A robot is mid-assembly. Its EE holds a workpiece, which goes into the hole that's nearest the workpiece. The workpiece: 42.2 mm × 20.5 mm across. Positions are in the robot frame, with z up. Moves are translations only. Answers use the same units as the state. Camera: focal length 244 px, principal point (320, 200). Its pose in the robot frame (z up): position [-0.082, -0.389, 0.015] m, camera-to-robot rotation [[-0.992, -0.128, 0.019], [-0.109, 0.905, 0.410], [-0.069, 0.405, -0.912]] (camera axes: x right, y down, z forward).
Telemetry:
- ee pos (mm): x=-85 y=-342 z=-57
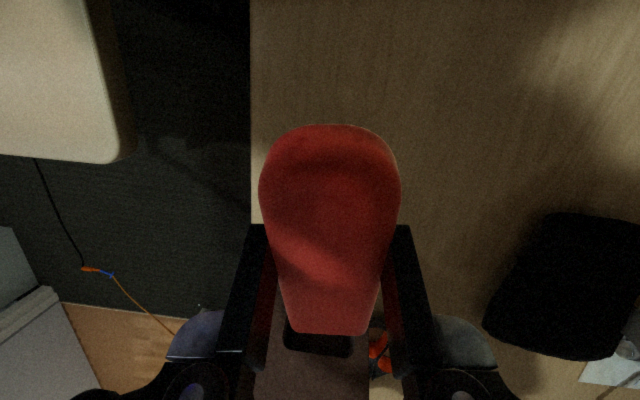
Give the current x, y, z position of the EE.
x=-85 y=-342 z=-57
